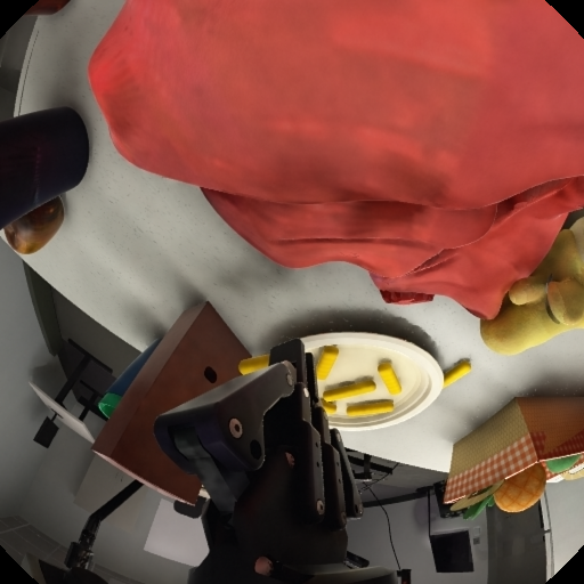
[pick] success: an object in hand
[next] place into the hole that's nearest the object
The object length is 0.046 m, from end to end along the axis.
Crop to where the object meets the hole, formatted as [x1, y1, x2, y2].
[170, 300, 290, 420]
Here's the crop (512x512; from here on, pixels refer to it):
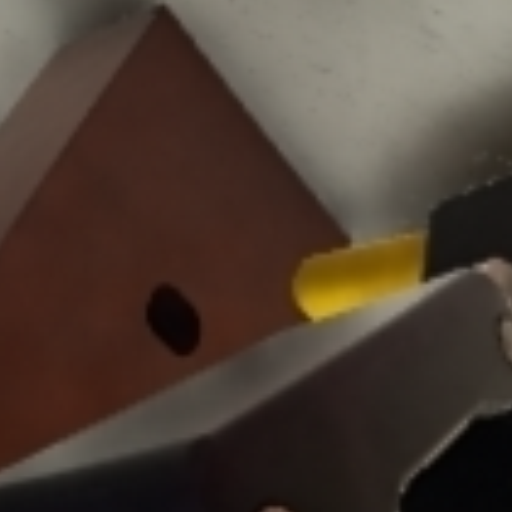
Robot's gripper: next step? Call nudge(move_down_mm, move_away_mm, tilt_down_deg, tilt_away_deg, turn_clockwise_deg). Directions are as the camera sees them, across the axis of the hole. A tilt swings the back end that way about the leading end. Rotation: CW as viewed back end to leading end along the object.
nudge(0.3, -4.5, 1, -2, 0)
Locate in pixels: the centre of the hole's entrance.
[174, 320]
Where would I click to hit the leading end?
[308, 296]
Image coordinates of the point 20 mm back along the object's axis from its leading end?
[409, 275]
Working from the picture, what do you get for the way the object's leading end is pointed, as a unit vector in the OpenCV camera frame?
[-0.87, 0.31, 0.37]
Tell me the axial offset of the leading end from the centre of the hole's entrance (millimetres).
27 mm
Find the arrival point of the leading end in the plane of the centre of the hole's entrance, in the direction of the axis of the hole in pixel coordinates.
[192, 316]
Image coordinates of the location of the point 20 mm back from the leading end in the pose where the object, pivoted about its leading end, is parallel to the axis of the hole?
[408, 277]
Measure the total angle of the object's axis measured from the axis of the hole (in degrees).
2°
